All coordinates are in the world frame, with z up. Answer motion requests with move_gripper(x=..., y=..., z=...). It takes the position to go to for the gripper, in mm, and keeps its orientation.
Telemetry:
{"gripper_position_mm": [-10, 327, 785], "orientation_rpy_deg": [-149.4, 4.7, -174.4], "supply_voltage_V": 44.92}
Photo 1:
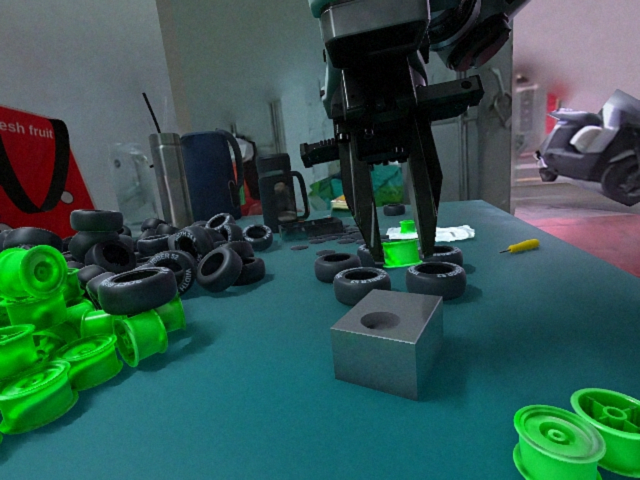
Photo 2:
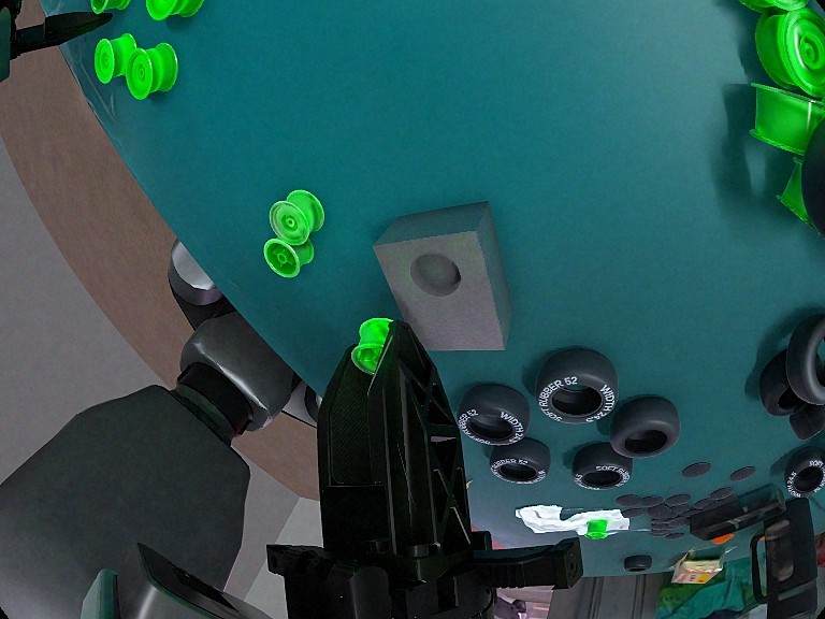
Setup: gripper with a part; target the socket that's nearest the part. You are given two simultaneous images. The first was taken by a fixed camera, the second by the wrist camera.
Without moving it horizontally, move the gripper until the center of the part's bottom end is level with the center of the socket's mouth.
move_gripper(x=-10, y=327, z=754)

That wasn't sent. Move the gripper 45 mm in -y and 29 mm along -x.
move_gripper(x=-39, y=282, z=785)
